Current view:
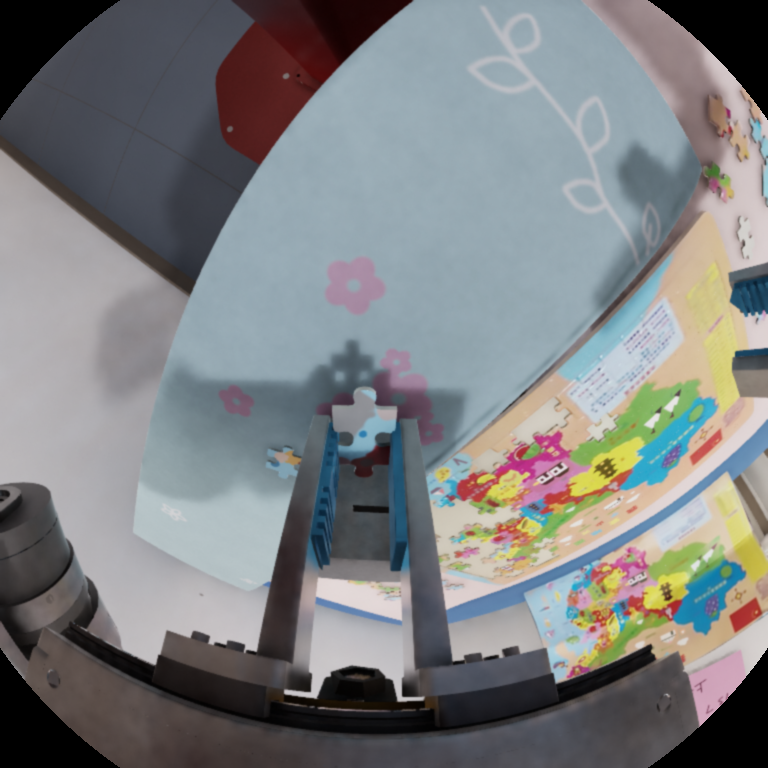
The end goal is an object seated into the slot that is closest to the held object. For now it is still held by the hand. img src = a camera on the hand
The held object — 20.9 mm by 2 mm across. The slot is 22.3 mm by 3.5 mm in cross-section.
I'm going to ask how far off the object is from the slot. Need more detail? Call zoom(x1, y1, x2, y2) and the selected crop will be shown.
zoom(240, 360, 460, 580)
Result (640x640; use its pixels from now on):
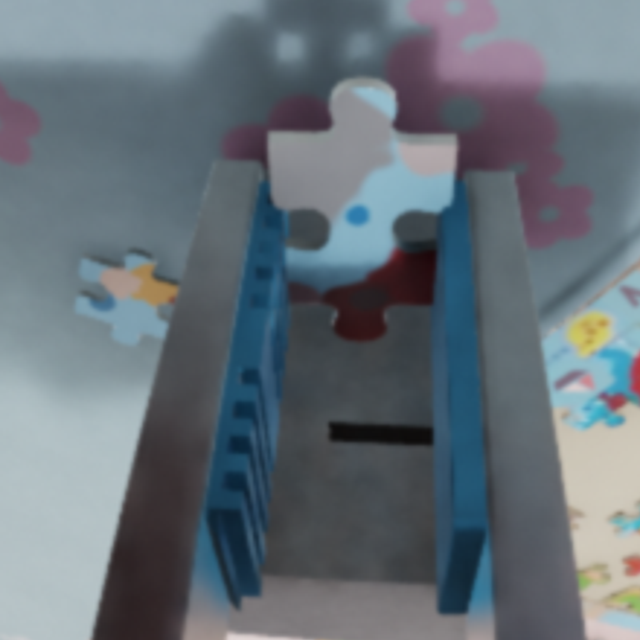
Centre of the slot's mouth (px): (401, 435)
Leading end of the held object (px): (360, 337)
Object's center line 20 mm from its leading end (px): (361, 231)
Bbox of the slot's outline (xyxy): [326, 421, 475, 446]
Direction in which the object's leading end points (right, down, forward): [-0.05, 0.83, 0.56]
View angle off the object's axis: 39°

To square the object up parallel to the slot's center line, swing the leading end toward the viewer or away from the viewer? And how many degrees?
1° away

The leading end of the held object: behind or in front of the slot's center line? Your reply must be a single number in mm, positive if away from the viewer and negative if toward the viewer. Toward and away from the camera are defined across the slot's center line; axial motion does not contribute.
1

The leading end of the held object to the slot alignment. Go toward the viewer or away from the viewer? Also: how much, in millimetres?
1 mm toward

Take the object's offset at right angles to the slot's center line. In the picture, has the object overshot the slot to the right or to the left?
It has overshot to the left.

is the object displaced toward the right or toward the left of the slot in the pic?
toward the left

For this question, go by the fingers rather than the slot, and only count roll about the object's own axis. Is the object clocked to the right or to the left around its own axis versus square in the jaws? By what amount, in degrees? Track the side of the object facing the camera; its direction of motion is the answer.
2° right

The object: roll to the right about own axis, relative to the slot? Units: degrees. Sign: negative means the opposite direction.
3

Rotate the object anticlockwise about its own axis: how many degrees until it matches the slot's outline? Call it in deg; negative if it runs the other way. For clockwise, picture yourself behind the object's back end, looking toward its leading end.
-3

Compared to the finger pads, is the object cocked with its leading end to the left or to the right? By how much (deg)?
0°
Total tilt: 1°
